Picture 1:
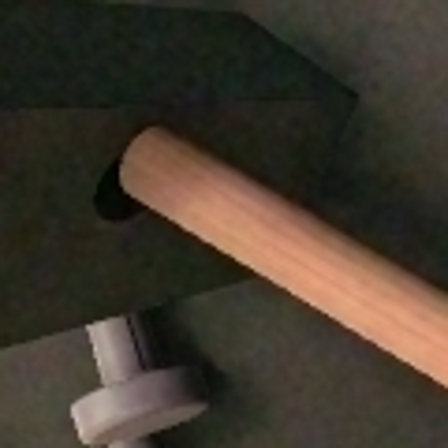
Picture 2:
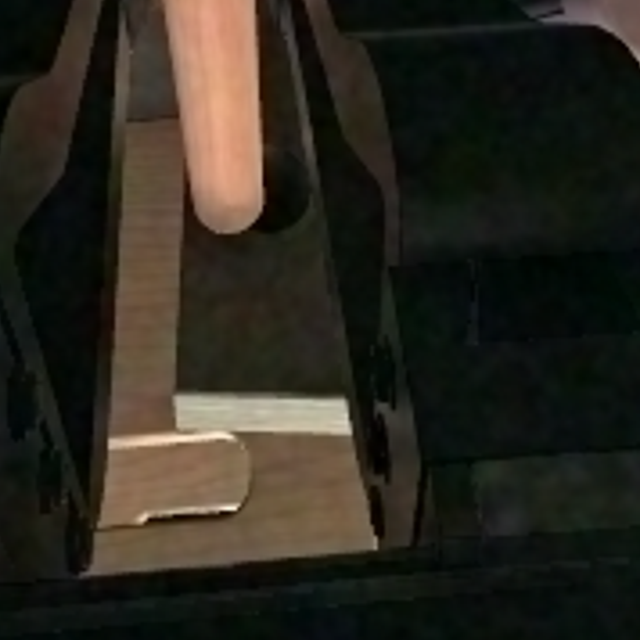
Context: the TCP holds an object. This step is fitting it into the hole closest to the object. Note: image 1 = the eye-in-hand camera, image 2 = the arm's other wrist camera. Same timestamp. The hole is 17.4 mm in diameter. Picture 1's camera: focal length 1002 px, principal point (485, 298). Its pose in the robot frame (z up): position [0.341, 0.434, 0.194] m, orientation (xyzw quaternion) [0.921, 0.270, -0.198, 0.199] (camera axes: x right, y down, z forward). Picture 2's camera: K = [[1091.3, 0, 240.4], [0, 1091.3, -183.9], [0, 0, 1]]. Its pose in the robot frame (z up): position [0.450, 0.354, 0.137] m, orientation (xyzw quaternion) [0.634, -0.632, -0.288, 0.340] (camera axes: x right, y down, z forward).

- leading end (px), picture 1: (142, 156)
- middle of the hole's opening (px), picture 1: (134, 182)
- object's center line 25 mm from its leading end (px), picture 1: (258, 225)
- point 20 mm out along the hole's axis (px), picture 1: (211, 244)
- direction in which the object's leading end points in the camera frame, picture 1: [-0.85, -0.49, 0.18]
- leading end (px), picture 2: (228, 202)
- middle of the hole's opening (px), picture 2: (267, 188)
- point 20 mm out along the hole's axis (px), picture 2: (273, 151)
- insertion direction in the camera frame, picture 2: [-0.04, 0.61, 0.80]
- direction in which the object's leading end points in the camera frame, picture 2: [0.03, 0.69, 0.72]
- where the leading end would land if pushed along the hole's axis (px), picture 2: (228, 207)
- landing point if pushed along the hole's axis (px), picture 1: (131, 147)
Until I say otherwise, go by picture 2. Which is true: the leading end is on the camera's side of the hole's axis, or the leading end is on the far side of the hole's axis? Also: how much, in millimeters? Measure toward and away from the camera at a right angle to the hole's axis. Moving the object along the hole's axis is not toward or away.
4.8 mm to the camera's side
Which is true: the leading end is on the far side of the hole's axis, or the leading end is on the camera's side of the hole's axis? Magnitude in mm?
4.8 mm to the camera's side
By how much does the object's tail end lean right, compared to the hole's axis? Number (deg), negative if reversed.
-4.8
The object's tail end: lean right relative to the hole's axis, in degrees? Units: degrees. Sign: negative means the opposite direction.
-4.8
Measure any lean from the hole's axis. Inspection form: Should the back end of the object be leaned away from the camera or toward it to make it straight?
The back end should be leaned 6.1° toward the camera.
